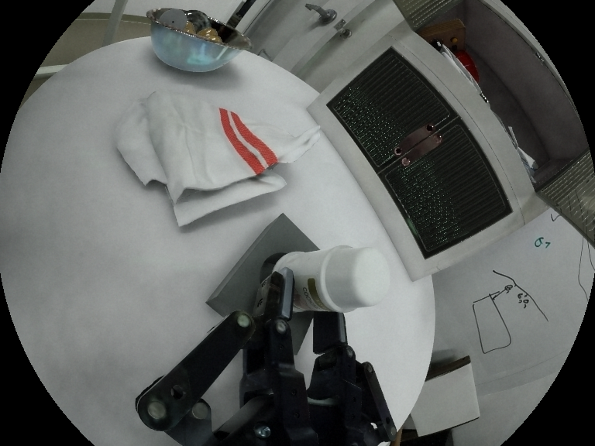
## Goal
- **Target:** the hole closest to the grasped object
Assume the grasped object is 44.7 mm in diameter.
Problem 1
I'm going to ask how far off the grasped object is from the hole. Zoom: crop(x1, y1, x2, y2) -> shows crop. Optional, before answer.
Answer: crop(180, 130, 400, 350)
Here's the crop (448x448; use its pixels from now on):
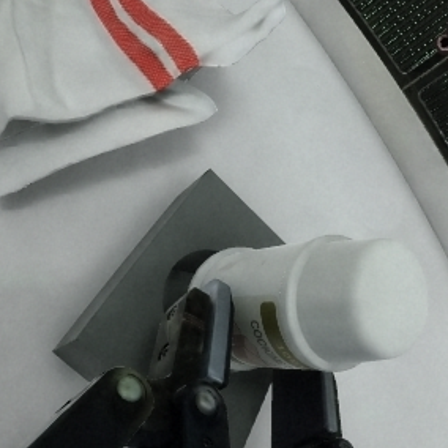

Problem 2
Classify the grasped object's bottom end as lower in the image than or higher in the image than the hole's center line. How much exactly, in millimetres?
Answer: lower, 2.6 mm

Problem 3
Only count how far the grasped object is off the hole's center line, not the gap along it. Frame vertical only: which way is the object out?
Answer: Toward the bottom

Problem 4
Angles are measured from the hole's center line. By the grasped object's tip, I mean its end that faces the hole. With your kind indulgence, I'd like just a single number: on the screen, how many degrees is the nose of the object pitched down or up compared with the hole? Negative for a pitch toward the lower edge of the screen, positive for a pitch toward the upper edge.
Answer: +10°

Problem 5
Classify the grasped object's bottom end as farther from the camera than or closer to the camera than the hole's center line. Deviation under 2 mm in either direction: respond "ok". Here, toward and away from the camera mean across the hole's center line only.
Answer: ok

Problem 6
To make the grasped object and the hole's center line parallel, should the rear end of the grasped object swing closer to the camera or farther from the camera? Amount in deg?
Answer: farther, 11°

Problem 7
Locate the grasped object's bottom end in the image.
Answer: (240, 308)

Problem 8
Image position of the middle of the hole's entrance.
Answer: (220, 309)

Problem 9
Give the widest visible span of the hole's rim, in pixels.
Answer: 128 px

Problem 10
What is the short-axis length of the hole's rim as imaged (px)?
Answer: 101 px

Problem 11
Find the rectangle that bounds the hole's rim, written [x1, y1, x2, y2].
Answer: [162, 249, 268, 373]

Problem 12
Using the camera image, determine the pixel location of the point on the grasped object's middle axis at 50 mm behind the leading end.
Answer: (339, 300)

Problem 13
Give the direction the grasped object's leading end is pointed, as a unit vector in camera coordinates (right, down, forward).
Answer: [-0.53, 0.27, 0.81]

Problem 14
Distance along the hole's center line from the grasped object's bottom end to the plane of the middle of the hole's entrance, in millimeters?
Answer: 9.9 mm

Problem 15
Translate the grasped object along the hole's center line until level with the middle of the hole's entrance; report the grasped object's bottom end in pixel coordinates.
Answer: (224, 315)
